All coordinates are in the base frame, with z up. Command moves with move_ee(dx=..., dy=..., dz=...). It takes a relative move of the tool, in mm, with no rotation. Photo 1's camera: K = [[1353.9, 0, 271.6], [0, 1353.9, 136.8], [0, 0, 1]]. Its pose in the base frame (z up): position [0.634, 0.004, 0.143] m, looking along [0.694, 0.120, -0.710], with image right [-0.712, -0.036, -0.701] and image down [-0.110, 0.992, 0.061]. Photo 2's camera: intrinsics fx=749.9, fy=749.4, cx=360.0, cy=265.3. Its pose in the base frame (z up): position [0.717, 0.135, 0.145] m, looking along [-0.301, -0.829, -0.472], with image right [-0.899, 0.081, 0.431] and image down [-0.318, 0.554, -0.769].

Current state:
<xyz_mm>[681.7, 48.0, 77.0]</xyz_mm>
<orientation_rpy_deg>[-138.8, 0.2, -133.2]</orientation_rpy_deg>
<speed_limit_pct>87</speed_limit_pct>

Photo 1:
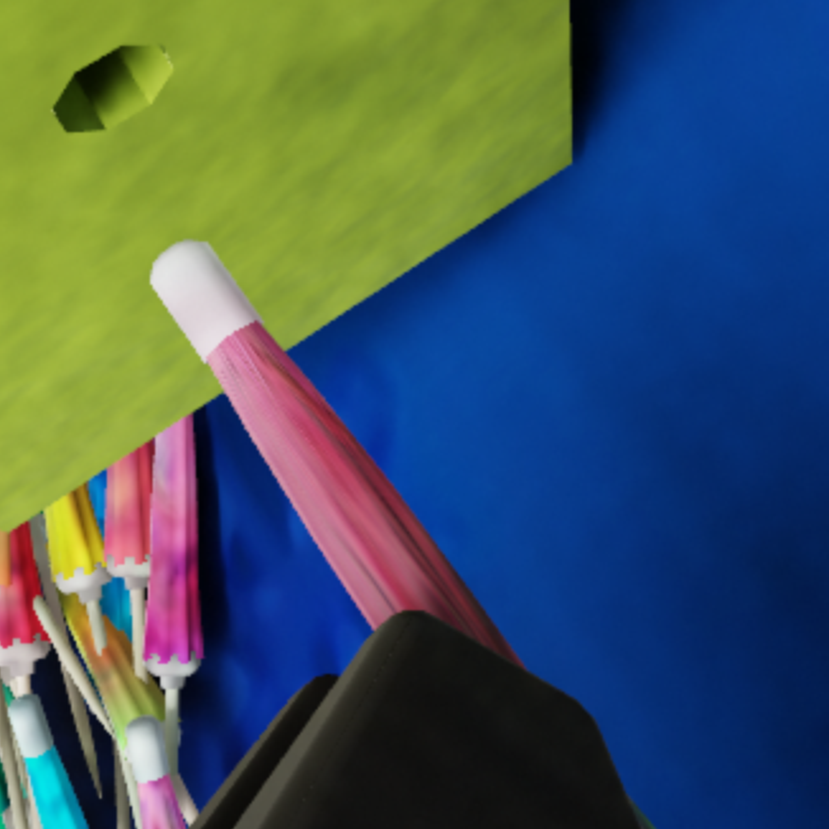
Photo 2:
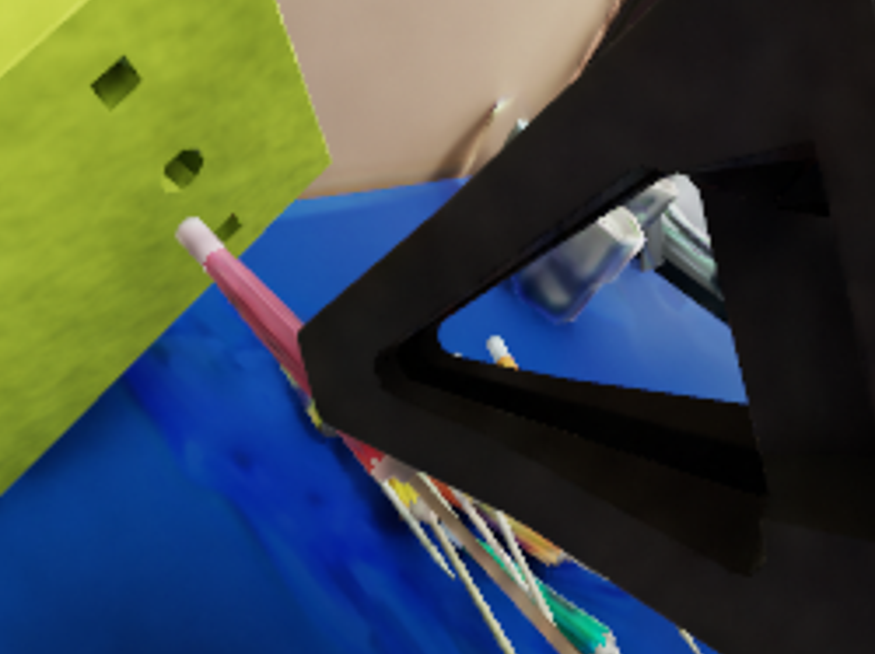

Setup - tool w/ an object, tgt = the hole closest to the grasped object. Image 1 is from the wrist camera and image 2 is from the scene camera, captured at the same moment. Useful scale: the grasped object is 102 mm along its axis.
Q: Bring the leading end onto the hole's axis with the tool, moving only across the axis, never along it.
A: move_ee(dx=-4.6, dy=-5.1, dz=3.3)
